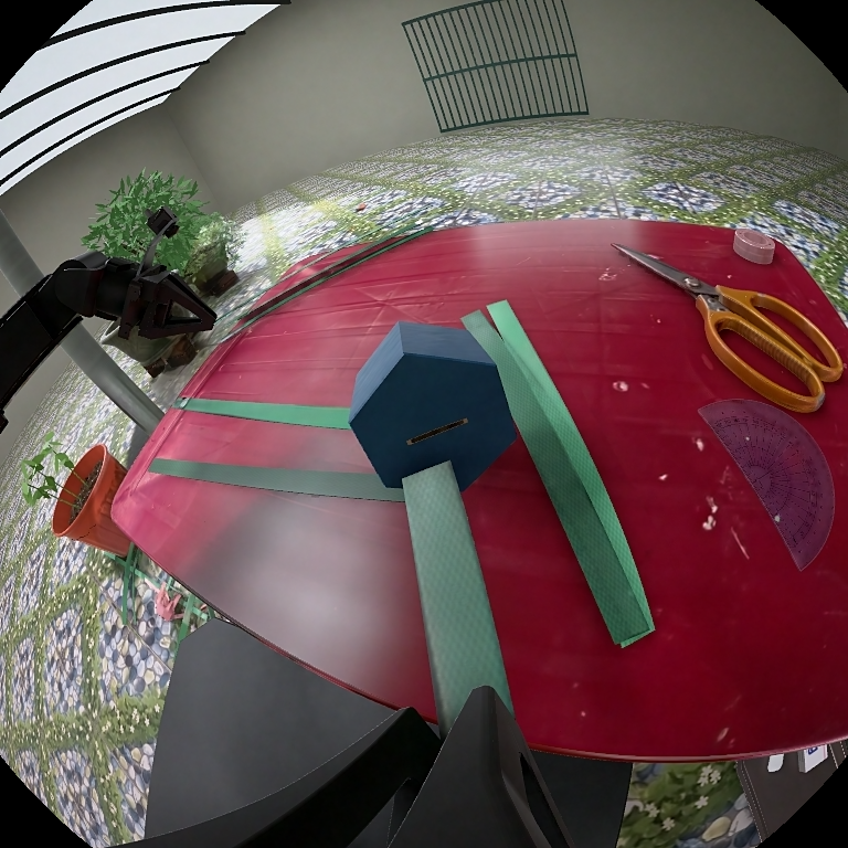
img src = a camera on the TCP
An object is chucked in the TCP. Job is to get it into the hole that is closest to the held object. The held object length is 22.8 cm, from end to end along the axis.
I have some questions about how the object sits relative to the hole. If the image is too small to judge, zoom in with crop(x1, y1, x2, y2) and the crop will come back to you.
crop(310, 400, 600, 690)
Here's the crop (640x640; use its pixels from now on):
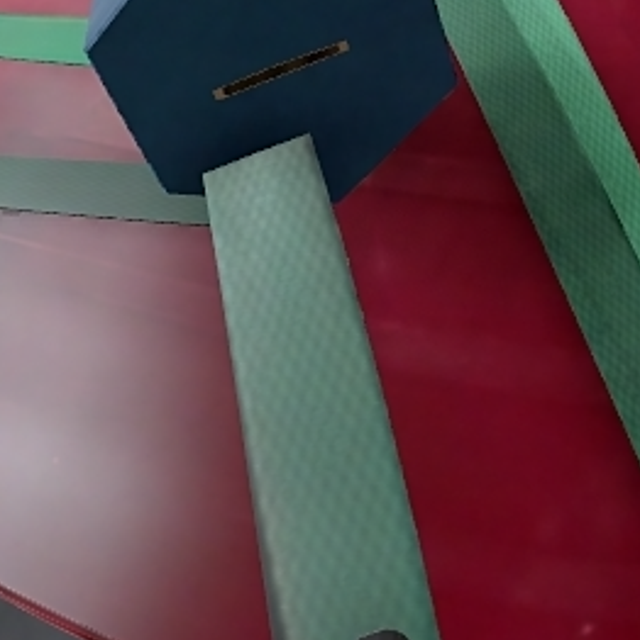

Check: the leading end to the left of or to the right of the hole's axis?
Left

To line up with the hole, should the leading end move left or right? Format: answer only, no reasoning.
Right

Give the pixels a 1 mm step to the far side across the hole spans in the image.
6.2

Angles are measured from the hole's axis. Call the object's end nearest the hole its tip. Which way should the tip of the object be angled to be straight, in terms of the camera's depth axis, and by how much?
Away from the camera, 12°

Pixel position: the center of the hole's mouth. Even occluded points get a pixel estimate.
(280, 69)

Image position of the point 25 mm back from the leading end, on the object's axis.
(281, 306)

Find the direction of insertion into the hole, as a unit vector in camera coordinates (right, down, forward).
[-0.10, -0.48, 0.87]

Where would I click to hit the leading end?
(256, 152)

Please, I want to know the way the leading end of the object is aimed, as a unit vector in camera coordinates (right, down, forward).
[-0.12, -0.65, 0.75]

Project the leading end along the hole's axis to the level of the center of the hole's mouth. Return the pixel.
(252, 129)

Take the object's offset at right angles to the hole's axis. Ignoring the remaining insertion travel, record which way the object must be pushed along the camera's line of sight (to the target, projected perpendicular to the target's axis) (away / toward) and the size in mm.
Toward, 8.8 mm

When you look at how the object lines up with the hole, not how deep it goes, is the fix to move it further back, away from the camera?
No

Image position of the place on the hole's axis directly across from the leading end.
(285, 91)
